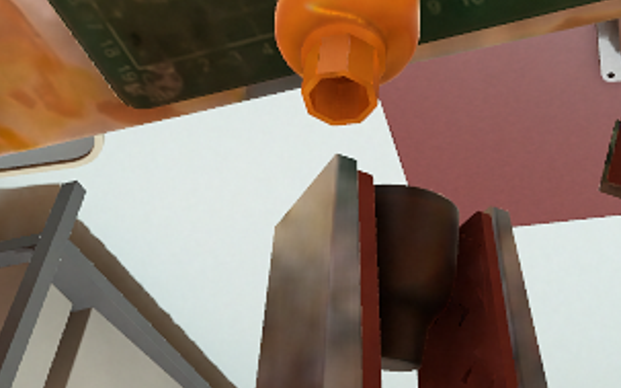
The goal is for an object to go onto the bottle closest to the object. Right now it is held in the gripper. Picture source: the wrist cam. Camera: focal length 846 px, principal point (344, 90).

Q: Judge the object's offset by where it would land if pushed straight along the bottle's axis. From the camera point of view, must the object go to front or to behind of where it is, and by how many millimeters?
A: To behind, 5.4 mm
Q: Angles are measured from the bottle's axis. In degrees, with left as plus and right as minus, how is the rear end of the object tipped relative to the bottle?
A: +2.3°
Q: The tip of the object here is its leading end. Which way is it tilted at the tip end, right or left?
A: right
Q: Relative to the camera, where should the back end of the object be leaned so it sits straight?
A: Toward the camera
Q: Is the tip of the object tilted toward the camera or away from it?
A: toward
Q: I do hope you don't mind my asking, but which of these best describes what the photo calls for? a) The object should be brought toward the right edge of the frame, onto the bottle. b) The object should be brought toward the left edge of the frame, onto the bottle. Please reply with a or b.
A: b
